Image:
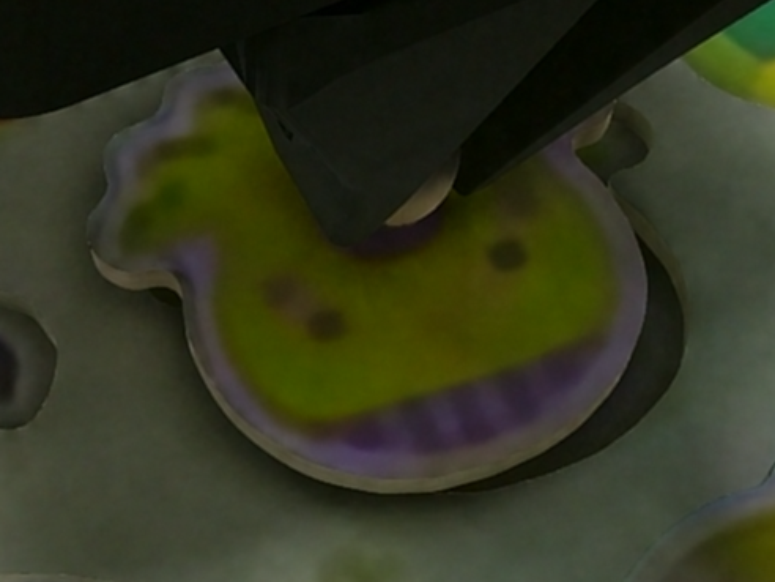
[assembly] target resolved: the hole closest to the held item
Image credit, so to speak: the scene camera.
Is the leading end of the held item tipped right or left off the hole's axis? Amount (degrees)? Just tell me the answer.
Left, 3 degrees

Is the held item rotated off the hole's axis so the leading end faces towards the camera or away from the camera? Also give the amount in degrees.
Away, 5 degrees

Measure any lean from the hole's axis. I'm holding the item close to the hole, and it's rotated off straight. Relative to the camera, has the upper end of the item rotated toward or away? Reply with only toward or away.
toward

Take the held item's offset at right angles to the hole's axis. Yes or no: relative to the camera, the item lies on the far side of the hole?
No

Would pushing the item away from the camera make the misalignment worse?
No

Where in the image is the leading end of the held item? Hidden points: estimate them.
x=381, y=224

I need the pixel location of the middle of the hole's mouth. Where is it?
x=426, y=241

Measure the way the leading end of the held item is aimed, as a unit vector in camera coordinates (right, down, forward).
[0.00, 0.48, 0.88]

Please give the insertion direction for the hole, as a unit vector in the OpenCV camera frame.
[0.04, 0.56, 0.83]

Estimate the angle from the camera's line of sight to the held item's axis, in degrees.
33 degrees

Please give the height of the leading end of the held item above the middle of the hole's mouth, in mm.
6 mm

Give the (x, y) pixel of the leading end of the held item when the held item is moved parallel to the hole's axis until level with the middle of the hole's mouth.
x=381, y=258

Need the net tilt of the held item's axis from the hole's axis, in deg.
6 degrees
